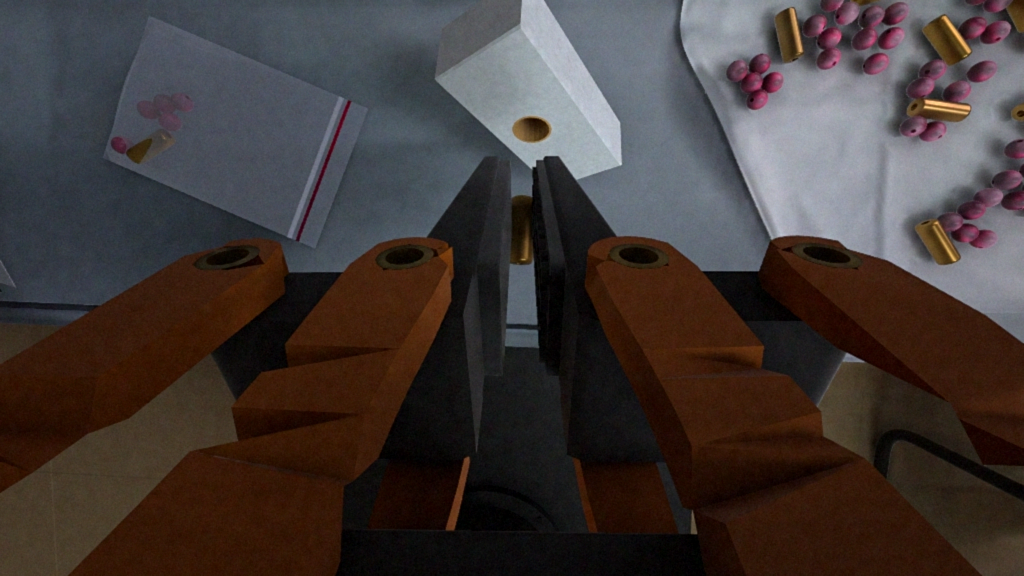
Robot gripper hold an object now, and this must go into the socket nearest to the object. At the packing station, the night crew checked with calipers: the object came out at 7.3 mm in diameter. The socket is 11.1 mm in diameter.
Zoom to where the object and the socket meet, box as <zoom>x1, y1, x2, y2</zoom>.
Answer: <zoom>370, 60, 620, 310</zoom>
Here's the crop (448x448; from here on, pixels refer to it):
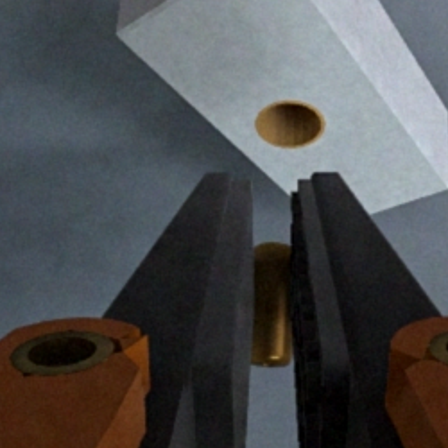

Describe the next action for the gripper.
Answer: Tilt the object's back end 14 deg toward the viewer, pivoting on its leading end. Shift the object 1.7 mm to the right and 2.9 mm away from the viewer. Then slide it straight in.
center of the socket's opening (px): (290, 125)
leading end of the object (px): (274, 246)
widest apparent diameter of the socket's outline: 62 px
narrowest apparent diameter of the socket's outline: 43 px
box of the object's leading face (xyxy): [252, 240, 296, 253]
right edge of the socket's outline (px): (321, 126)
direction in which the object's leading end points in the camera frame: [0.04, -1.00, 0.06]
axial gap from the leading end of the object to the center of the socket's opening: 26.3 mm
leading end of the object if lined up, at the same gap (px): (284, 256)
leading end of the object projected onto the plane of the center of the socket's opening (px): (281, 113)
